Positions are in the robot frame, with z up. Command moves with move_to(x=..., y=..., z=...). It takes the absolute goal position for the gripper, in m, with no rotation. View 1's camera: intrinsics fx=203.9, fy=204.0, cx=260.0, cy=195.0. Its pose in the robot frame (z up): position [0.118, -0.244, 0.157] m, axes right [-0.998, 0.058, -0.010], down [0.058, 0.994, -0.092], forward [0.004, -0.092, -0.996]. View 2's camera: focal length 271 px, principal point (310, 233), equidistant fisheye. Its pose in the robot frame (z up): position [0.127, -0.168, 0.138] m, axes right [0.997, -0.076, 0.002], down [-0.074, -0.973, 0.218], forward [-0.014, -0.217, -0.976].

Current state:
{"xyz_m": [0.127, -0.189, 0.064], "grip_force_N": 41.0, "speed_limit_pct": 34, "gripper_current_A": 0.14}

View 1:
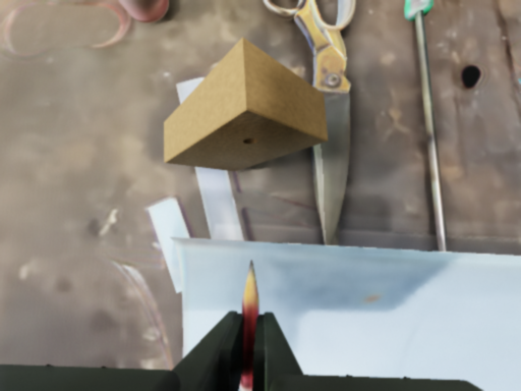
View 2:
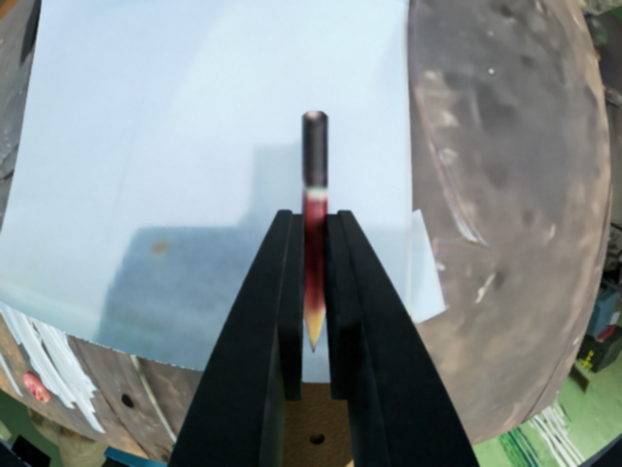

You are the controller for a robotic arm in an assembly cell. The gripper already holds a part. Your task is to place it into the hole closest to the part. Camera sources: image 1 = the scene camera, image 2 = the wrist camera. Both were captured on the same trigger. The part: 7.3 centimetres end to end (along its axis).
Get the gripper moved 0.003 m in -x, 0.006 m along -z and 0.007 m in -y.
move_to(x=0.124, y=-0.196, z=0.058)
